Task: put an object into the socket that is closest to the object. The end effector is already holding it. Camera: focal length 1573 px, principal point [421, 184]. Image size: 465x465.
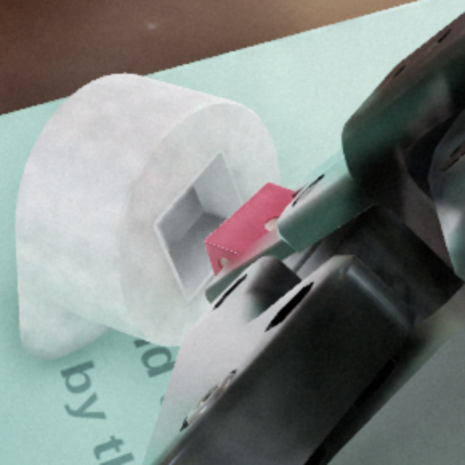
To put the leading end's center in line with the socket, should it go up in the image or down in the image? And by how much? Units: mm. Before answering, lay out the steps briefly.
Leading end at [246, 248], socket at [204, 225]
Gap along the axis ≈ 7.2 mm
Pushed straight in, it lands at [207, 235]
Its miss has a component of 9.2 px down in the image
Scale that way ≈ 6.82 px/mm
Offset = 9.2 / 6.82 = 1.3 mm
So: Up, 1.3 mm
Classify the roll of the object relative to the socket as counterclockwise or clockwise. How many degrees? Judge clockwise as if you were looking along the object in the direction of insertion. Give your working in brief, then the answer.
Across its leading end, its midline runs from [213, 279] to [278, 218]
Matched to the socket, that would run from [215, 282] to [276, 214]
So it's rolled about 6° clockwise
So: Clockwise, 6°
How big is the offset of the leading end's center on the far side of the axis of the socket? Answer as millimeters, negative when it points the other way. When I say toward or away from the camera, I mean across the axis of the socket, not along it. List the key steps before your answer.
Leading end at [246, 248], socket at [204, 225]
Gap along the axis ≈ 7.2 mm
Pushed straight in, it lands at [207, 235]
Its miss has a component of 6.4 px away from the camera
Scale that way ≈ 4.0 px/mm
Offset = 6.4 / 4.0 = 1.6 mm
So: 1.6
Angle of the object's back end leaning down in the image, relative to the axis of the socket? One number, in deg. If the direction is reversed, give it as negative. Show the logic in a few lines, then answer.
Leading end at [246, 248]
10 mm back along its center line: [299, 268]
If it were straight, that would be at [302, 266]
The difference has a component of 2.6 px down in the image
At about 7.06 px/mm, that's 2.6 / 7.06 = 0.4 mm
Its back end leans asin(0.4 / 10) = 2° that way, so its leading end points up in the image
So: 2
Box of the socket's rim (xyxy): [156, 151, 249, 298]
